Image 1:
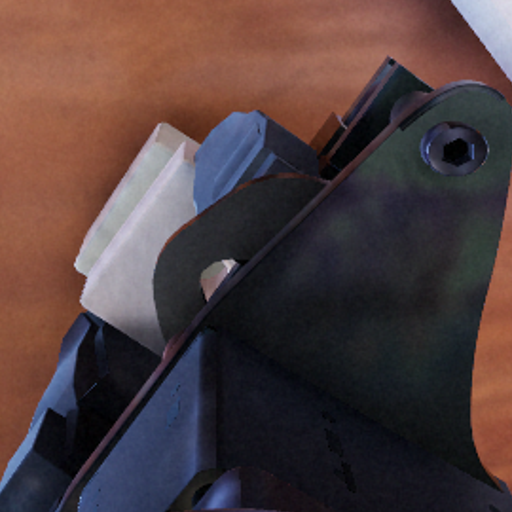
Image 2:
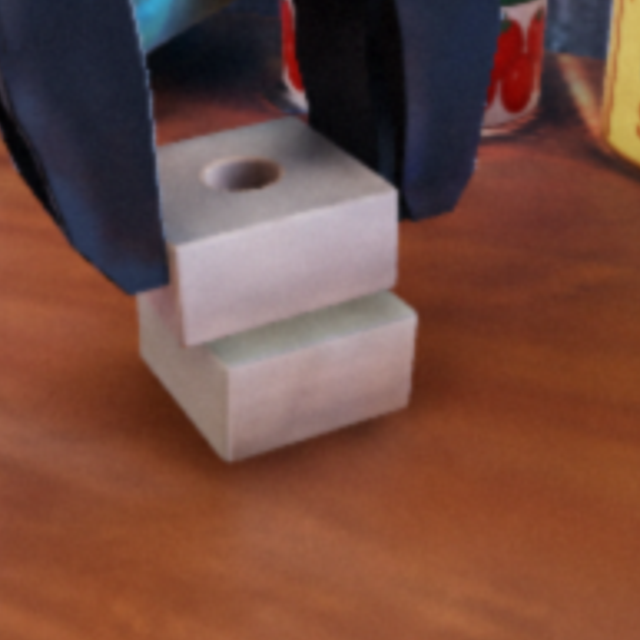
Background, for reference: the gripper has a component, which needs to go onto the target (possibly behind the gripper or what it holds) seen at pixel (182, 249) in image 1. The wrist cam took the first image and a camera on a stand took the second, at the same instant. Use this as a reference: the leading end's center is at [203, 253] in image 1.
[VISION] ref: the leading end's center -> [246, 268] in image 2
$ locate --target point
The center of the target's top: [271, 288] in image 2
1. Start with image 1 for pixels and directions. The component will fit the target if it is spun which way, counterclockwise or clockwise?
counterclockwise
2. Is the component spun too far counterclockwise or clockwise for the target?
Clockwise
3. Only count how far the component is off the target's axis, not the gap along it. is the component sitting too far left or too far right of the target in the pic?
too far right
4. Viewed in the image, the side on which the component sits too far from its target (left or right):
Right
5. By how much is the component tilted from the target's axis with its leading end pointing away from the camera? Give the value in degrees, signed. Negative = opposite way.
+3
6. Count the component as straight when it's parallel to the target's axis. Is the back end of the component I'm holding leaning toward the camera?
Yes.
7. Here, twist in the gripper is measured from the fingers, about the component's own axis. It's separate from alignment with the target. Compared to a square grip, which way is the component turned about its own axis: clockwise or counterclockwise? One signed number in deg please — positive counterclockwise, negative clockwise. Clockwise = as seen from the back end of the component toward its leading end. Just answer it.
-1
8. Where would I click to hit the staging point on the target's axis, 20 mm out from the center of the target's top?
[176, 295]
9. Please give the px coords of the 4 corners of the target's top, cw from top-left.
[155, 138], [297, 228], [208, 350], [70, 268]
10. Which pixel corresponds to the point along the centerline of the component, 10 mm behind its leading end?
[202, 272]
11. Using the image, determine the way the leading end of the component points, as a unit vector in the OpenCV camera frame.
[-0.13, -0.18, 0.98]
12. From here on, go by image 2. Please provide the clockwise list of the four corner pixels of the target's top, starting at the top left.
[131, 265], [309, 224], [422, 312], [223, 368]
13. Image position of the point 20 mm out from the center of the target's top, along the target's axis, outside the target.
[272, 153]
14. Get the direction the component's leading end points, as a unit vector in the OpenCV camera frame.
[0.14, 0.83, 0.54]
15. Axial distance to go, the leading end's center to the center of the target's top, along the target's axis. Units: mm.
2.2 mm
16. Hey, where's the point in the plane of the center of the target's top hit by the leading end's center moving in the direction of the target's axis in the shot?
[247, 281]
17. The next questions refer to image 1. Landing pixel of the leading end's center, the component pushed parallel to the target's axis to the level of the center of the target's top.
[203, 248]
